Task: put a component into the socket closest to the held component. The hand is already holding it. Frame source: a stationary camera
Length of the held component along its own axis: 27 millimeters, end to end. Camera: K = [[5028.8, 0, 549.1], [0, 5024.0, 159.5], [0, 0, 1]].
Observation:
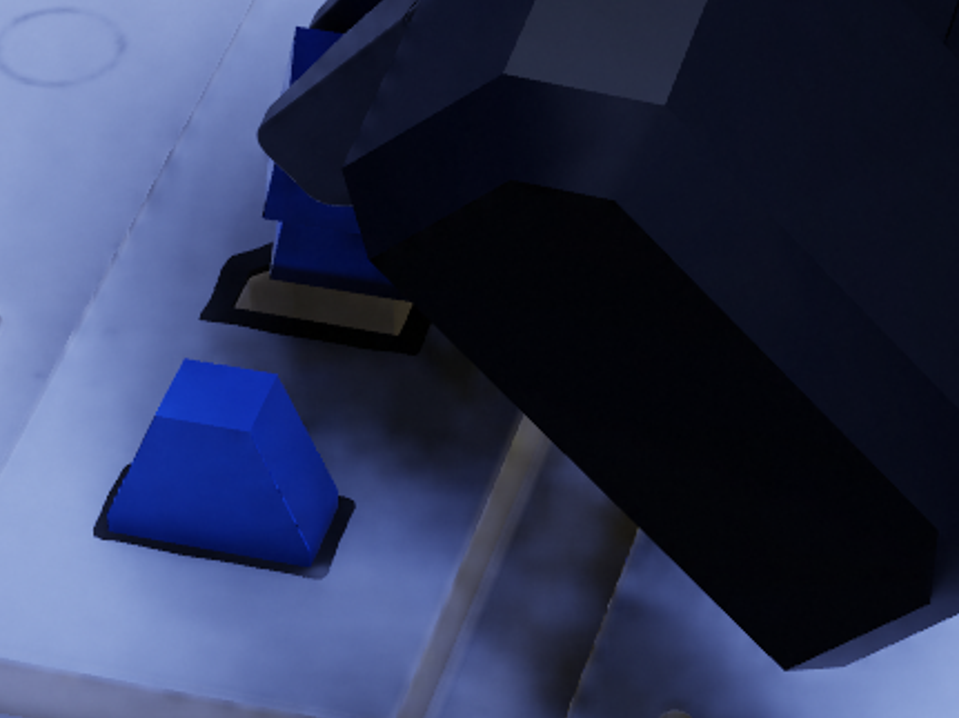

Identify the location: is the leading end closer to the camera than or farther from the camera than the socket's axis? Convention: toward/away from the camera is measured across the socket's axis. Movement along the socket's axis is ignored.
Closer
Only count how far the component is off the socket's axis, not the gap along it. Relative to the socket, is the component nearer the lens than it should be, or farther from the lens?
Nearer
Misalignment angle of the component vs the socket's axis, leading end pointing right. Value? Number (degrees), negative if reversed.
-11
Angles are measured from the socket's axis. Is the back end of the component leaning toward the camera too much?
Yes
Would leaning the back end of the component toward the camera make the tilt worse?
Yes
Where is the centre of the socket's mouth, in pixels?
(329, 294)
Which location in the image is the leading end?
(350, 265)
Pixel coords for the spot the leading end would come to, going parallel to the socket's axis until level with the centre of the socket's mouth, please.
(352, 304)
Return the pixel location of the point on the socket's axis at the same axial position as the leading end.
(328, 256)
